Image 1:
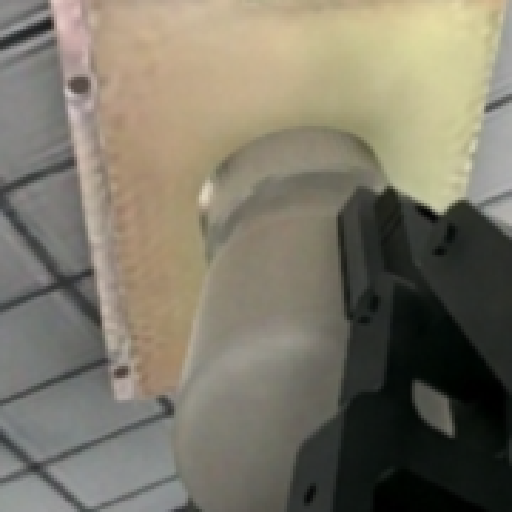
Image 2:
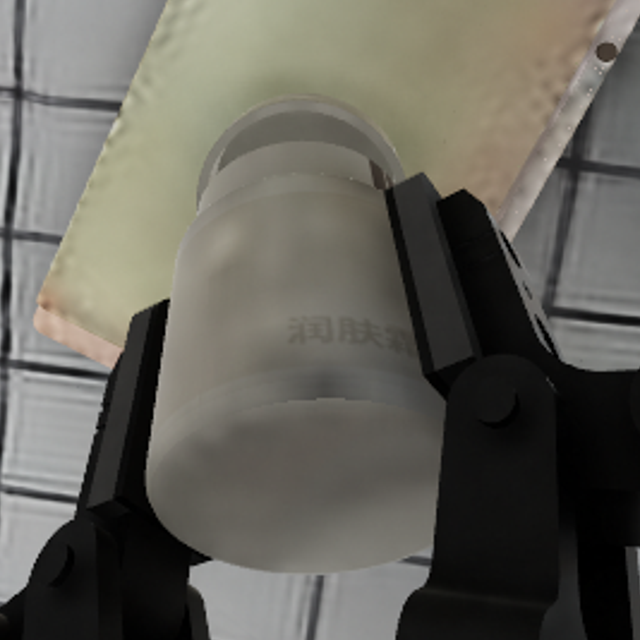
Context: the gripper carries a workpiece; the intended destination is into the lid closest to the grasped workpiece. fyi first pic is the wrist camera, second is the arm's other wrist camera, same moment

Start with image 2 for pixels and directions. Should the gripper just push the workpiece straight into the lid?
No. Swing the workpiece's back end 10° left and 24° to the near side, pivoting on its leading end. Then guide it straight in.
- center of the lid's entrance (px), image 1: (304, 236)
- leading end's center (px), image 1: (314, 273)
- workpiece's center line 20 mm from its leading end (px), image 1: (313, 328)
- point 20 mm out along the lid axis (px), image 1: (328, 307)
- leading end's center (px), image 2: (300, 223)
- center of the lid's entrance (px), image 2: (301, 206)
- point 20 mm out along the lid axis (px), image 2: (294, 238)
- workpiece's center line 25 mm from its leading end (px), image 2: (306, 325)
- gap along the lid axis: 10.8 mm
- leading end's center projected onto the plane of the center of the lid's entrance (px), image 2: (303, 207)
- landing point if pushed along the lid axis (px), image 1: (302, 236)
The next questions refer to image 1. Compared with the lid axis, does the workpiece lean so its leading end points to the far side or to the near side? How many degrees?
24° to the far side
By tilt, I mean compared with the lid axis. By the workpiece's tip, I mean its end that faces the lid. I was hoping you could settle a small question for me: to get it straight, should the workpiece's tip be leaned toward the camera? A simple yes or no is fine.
Yes
